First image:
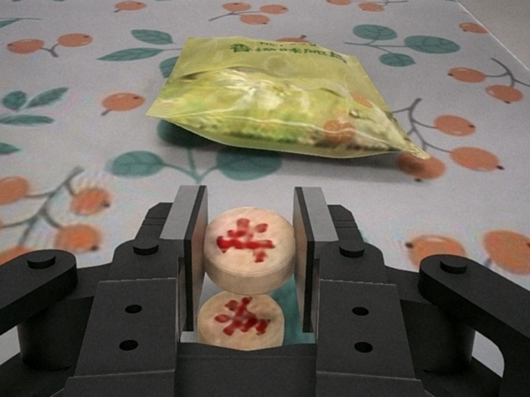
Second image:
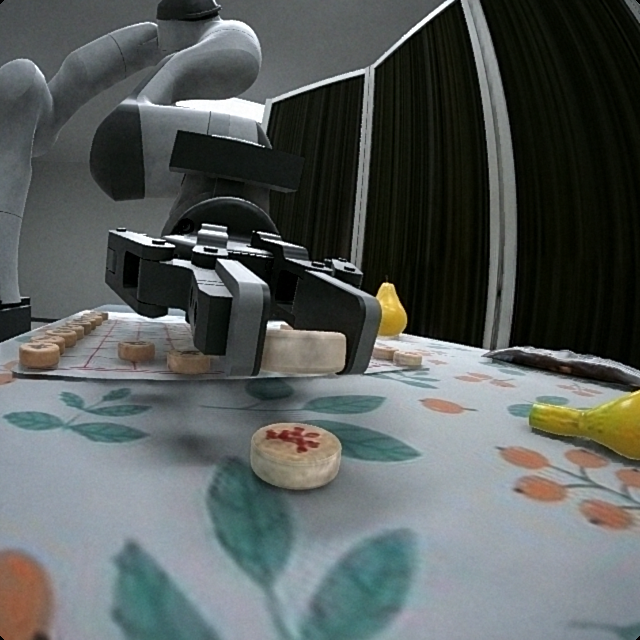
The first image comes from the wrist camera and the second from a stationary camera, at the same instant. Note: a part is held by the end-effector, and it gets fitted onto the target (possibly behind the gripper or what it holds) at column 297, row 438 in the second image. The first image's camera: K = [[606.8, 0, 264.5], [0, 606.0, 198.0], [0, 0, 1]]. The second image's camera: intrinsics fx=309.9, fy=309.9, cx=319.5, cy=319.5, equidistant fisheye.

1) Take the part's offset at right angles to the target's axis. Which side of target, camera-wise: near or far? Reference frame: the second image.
Near.
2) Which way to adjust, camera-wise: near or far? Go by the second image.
Far.
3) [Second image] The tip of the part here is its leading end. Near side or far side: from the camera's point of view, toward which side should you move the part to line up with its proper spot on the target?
Far side
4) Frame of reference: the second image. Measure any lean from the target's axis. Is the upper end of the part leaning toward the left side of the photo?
Yes
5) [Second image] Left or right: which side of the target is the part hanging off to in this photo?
left
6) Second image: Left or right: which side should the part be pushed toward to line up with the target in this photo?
right
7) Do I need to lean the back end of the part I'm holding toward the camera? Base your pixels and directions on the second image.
Yes.
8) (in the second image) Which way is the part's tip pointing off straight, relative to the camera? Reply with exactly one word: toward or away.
toward
